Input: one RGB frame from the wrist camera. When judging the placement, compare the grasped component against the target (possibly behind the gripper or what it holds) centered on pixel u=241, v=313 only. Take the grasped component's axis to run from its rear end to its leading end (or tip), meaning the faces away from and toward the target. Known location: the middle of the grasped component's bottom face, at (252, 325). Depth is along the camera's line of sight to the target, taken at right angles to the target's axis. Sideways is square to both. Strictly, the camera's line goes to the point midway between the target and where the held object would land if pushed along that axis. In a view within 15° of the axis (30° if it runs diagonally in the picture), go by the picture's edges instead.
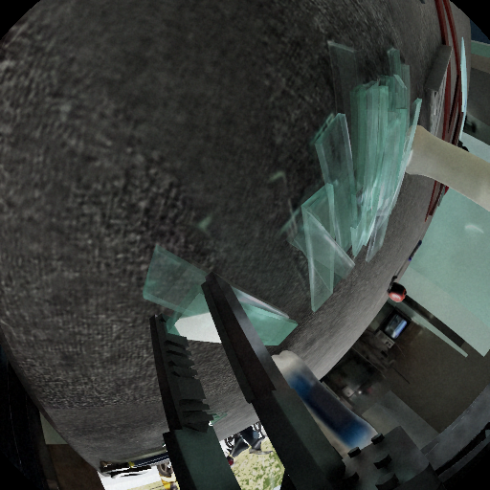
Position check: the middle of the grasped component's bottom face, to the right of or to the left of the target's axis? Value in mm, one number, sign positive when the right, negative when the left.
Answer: 0
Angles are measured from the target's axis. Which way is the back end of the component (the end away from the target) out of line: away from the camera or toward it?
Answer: Away from the camera
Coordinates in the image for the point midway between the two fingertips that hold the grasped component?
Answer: (188, 304)
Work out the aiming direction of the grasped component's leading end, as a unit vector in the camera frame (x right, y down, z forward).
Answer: [-0.58, -0.53, 0.62]
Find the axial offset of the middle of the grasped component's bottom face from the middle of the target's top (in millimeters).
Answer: 11 mm
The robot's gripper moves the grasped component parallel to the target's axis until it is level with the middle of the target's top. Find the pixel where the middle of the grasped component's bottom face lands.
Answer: (241, 313)
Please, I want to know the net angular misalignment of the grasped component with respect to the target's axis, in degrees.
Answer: 4 degrees
